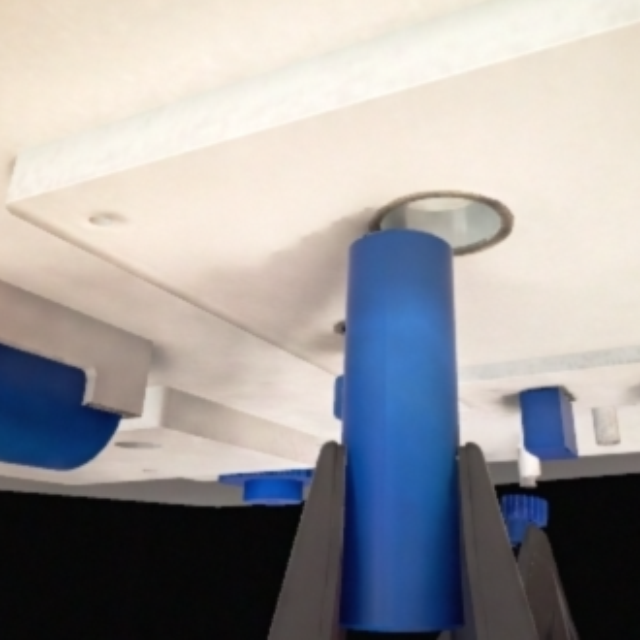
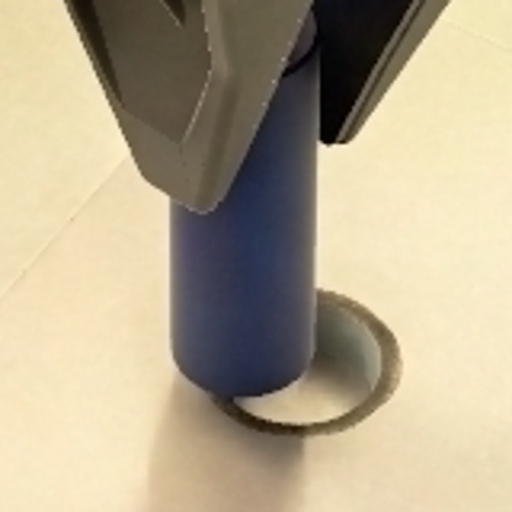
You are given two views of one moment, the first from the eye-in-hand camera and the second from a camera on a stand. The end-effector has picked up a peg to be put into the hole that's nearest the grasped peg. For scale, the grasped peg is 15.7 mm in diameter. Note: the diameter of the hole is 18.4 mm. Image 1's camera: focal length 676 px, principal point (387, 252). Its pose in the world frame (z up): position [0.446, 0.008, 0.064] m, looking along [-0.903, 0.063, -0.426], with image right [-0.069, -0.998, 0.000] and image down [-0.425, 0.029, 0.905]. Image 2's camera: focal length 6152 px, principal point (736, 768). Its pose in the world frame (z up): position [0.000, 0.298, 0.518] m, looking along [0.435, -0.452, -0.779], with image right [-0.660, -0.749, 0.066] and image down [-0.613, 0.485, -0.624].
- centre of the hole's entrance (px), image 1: (440, 227)
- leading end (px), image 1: (400, 250)
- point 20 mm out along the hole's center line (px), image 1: (444, 352)
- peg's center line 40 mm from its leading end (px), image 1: (400, 541)
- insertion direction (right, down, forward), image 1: [0.00, -0.90, 0.43]
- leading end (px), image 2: (242, 347)
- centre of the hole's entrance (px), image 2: (297, 361)
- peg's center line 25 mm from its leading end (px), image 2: (243, 189)
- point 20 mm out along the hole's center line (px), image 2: (299, 235)
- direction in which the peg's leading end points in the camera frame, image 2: [-0.07, 0.61, 0.79]
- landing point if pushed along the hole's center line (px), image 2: (242, 376)
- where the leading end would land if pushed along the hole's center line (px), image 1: (399, 222)

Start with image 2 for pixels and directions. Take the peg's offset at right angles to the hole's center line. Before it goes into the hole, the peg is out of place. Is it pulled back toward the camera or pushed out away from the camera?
Pulled back

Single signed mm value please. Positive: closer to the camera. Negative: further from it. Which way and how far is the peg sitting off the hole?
2.3

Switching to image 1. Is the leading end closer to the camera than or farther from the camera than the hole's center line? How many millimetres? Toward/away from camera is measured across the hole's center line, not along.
closer, 1.9 mm

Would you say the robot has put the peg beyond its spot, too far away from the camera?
No
